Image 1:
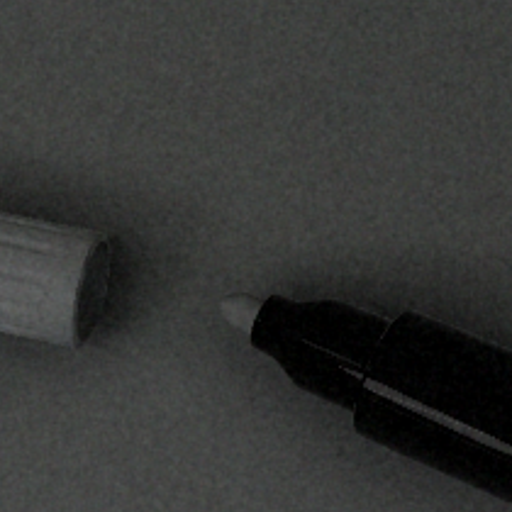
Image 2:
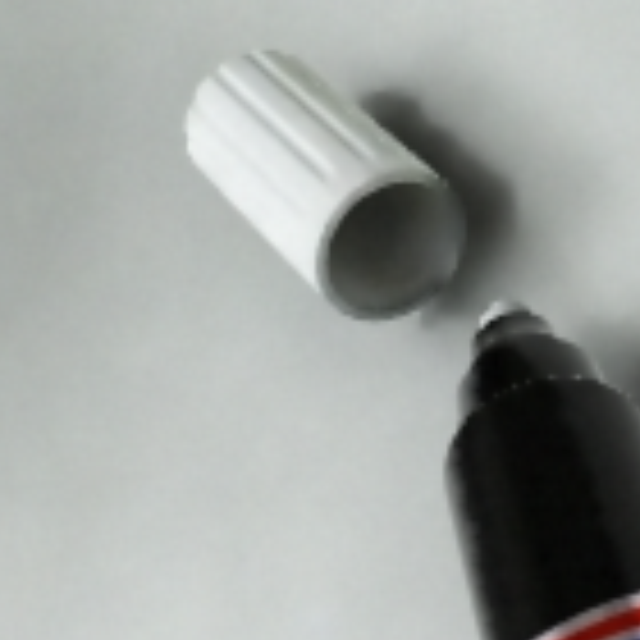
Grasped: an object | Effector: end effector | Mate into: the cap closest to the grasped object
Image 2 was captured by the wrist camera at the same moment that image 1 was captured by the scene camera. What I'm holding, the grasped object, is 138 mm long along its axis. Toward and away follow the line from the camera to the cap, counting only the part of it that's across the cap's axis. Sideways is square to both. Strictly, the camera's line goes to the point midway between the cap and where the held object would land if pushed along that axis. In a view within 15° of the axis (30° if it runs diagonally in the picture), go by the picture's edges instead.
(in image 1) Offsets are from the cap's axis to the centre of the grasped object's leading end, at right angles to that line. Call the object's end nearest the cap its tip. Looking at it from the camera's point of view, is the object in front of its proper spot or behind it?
behind

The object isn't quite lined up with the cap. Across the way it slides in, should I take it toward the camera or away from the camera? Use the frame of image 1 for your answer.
toward

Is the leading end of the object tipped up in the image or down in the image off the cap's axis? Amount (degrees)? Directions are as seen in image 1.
up, 10 degrees

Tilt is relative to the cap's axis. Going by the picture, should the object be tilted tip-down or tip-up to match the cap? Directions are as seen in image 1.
tip-down

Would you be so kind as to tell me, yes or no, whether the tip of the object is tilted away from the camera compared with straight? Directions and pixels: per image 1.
Yes

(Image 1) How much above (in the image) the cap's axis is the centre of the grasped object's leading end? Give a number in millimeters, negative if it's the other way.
1.8

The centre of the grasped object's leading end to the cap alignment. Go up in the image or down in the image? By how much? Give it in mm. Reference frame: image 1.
down, 1.8 mm
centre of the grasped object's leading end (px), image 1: [220, 301]
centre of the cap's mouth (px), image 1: [93, 291]
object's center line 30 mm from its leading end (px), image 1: [458, 403]
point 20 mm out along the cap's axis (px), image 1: [266, 328]
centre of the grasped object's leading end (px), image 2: [501, 307]
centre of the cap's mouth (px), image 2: [393, 248]
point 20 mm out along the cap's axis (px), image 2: [512, 359]
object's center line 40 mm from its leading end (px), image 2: [602, 632]
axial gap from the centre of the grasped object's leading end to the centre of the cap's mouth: 14.1 mm
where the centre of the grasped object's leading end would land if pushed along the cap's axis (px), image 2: [418, 231]
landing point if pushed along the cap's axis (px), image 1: [99, 276]
